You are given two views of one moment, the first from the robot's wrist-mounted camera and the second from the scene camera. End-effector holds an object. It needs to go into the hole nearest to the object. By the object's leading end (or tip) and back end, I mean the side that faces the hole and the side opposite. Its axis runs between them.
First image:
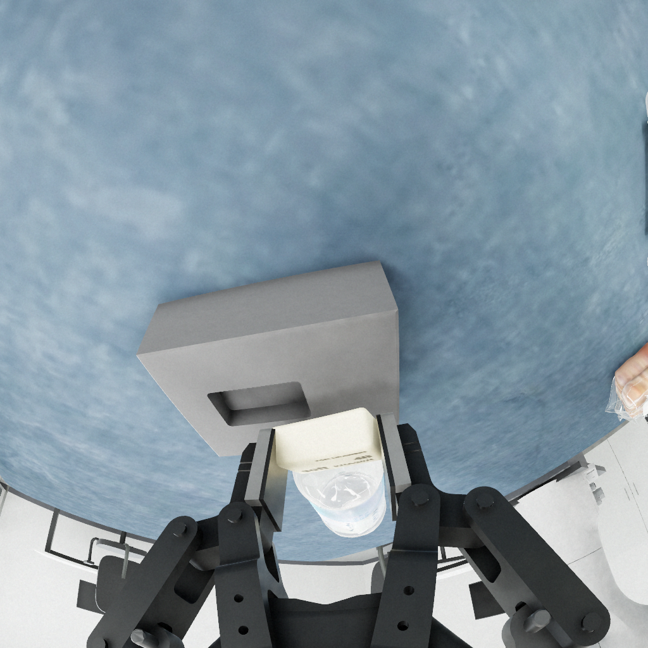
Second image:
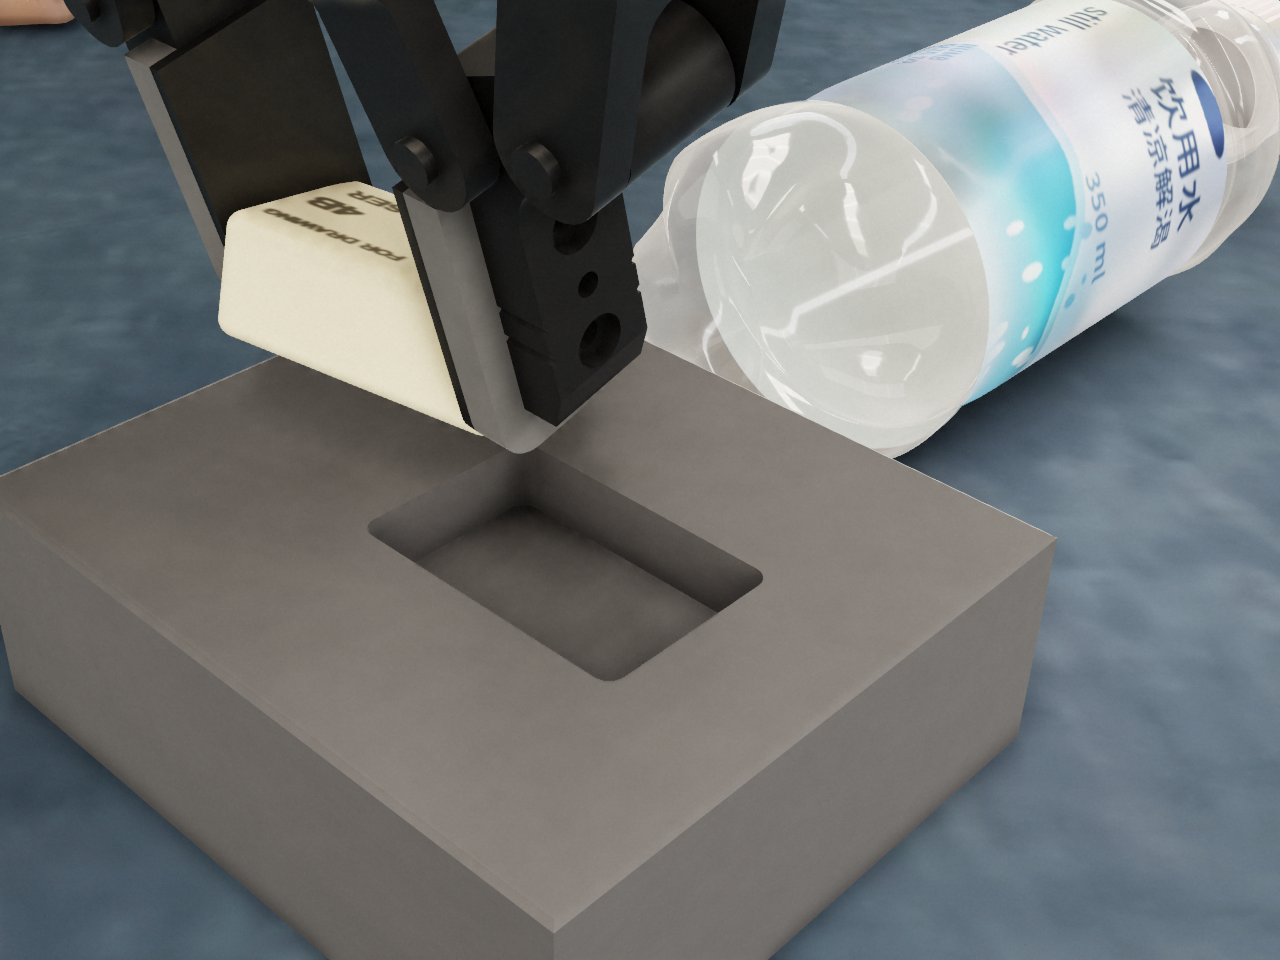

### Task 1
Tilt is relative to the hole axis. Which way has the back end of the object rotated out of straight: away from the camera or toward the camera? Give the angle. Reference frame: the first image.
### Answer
Away from the camera, 12°
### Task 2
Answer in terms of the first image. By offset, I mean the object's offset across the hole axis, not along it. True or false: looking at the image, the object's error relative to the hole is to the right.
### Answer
True
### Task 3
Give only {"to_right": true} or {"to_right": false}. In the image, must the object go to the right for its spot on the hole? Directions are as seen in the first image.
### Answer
{"to_right": false}
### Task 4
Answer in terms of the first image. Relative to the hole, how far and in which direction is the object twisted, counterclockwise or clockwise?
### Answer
It's twisted 14° counterclockwise.
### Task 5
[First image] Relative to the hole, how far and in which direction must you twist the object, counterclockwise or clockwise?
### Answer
Twist it 14° clockwise.
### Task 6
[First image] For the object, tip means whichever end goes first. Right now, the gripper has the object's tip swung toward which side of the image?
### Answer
Left
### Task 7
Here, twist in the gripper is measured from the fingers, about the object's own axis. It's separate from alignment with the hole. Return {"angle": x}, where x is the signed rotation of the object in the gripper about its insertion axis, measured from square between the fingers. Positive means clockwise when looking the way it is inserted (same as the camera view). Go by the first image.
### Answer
{"angle": -14}
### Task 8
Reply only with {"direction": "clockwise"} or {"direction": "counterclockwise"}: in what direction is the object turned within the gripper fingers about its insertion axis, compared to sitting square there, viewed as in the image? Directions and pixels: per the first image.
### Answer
{"direction": "counterclockwise"}
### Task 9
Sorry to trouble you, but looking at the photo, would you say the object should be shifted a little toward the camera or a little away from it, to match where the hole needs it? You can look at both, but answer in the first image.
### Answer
away
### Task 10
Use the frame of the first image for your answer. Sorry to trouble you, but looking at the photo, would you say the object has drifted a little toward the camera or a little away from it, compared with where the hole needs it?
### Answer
toward
